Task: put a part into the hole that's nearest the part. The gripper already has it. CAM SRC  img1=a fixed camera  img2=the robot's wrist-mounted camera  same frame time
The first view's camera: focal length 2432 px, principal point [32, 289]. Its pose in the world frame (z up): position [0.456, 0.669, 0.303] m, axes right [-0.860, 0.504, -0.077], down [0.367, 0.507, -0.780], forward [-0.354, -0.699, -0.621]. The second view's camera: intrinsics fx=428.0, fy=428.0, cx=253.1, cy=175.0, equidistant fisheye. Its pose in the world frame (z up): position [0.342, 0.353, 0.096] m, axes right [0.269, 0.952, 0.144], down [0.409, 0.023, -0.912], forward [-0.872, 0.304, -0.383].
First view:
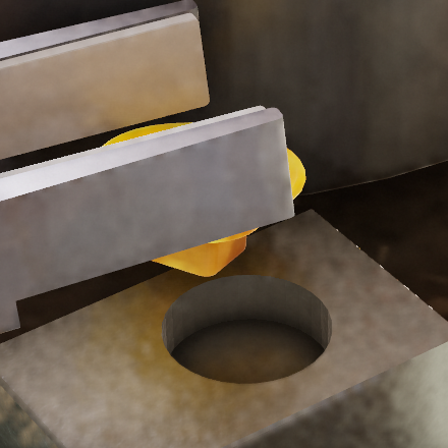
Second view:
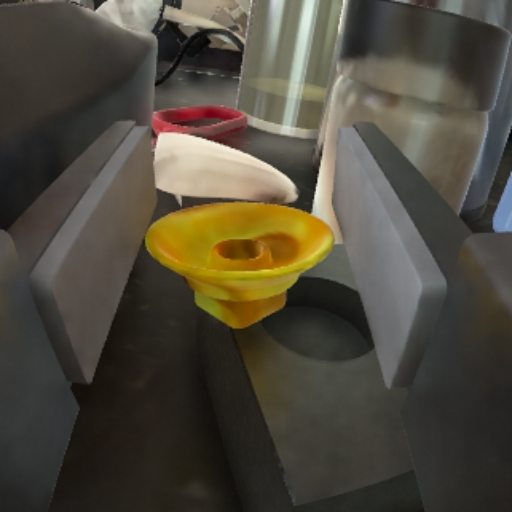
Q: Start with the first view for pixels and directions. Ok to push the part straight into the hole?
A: Not yet. Tilt the part's tail end 6 degrees left and 10 degrees closer to the camera, pivoting on its lower end. Move the part 8.8 mm right and 17.2 mm closer to the camera. Then guide it straight in.
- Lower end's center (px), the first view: [193, 252]
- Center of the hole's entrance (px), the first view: [246, 327]
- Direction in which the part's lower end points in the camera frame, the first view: [-0.03, 0.88, 0.48]
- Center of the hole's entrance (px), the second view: [321, 314]
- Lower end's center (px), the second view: [240, 304]
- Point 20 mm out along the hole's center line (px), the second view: [343, 241]
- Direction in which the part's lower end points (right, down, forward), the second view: [-0.01, 0.97, 0.25]
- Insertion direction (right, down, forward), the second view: [-0.14, 0.91, 0.38]
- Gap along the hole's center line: 3.6 mm
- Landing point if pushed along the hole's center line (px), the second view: [238, 316]
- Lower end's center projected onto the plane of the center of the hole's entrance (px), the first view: [194, 268]
